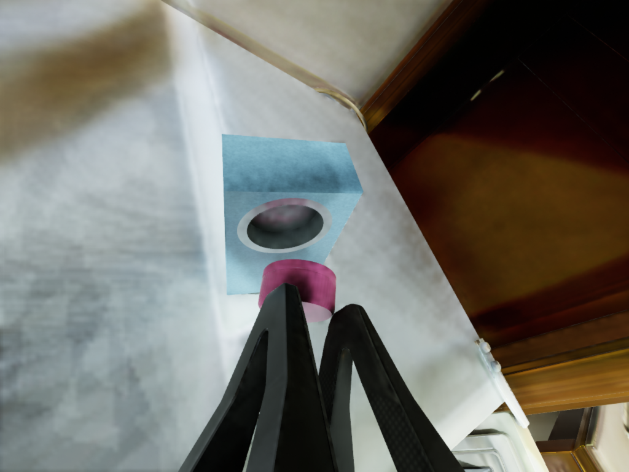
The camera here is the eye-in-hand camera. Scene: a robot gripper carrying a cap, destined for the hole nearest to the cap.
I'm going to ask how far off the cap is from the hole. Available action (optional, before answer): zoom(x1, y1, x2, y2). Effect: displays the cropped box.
zoom(230, 180, 390, 340)
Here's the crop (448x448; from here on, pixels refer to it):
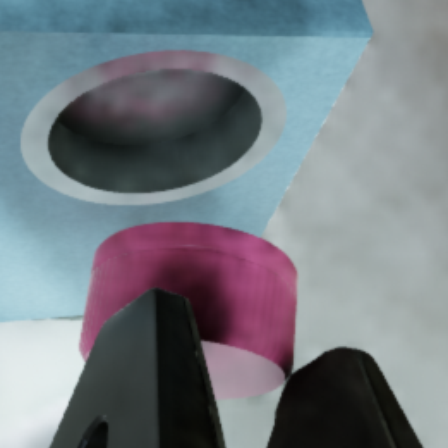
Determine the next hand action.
Swing the cap's tail end 15 degrees to the right, pivoting on its leading end. Move the cap 2.4 mm to the left and 13.6 mm toward the viewer. Then push it straight in.
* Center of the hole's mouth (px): (157, 137)
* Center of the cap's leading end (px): (196, 267)
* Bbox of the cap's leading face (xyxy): [94, 220, 298, 305]
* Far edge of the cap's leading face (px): (202, 304)
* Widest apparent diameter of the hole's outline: 215 px
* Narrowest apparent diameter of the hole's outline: 121 px
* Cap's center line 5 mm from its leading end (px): (192, 298)
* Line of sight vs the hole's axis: 56 degrees
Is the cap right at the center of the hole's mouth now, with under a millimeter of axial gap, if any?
No
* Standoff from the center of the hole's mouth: 15.4 mm
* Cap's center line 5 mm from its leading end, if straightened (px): (201, 297)
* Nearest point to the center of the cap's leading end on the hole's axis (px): (173, 230)
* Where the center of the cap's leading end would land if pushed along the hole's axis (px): (180, 181)
